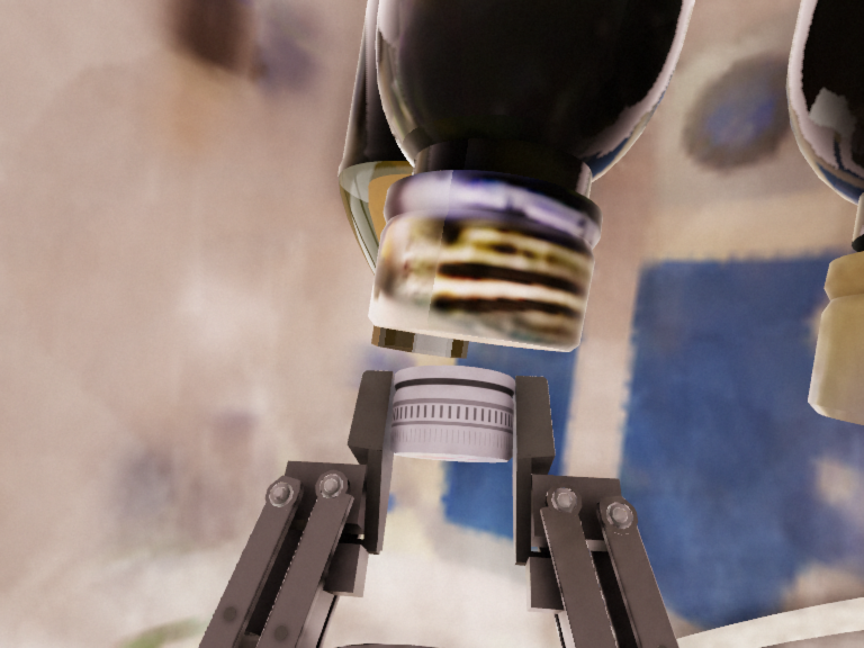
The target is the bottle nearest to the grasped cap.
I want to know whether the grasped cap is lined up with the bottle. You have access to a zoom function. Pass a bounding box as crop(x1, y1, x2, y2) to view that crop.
crop(330, 240, 610, 520)
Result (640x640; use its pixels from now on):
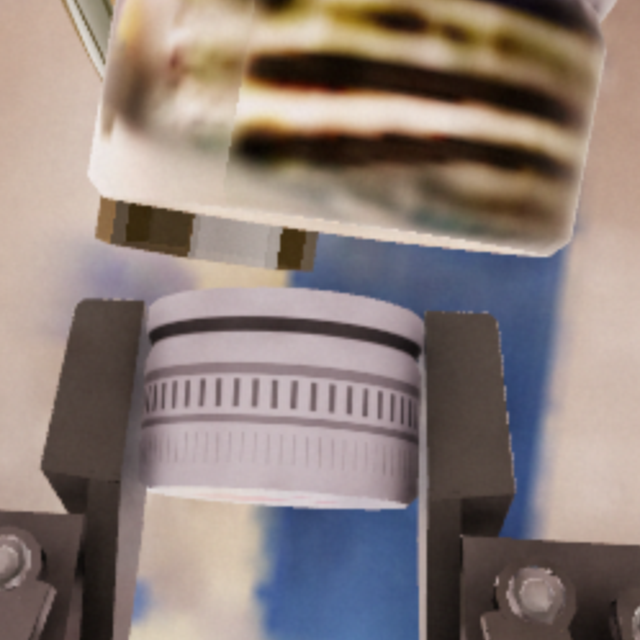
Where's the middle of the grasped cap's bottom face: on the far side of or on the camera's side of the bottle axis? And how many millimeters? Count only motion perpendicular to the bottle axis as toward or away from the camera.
Hard to tell from this view: somewhere between 16.0 mm to the camera's side and 2.0 mm to the far side. A closer look or another angle would help.
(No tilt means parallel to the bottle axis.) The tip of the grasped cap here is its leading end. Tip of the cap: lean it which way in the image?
Right
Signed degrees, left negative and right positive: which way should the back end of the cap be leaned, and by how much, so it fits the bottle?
-5°
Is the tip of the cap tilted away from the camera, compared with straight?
Yes
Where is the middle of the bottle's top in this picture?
(203, 255)
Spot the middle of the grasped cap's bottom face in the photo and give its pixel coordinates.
(285, 319)
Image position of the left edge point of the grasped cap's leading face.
(149, 310)
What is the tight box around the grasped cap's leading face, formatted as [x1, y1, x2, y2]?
[150, 286, 422, 346]
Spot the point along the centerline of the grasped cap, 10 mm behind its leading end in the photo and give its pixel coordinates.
(280, 414)
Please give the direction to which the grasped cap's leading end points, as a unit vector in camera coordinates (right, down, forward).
[0.06, -0.95, 0.32]
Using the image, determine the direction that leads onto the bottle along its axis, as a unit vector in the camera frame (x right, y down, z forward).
[0.16, -0.99, 0.01]
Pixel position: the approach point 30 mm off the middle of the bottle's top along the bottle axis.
(159, 531)
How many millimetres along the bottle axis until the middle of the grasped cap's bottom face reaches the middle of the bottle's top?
5.4 mm
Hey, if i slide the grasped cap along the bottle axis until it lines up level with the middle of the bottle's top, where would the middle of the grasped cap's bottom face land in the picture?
(293, 270)
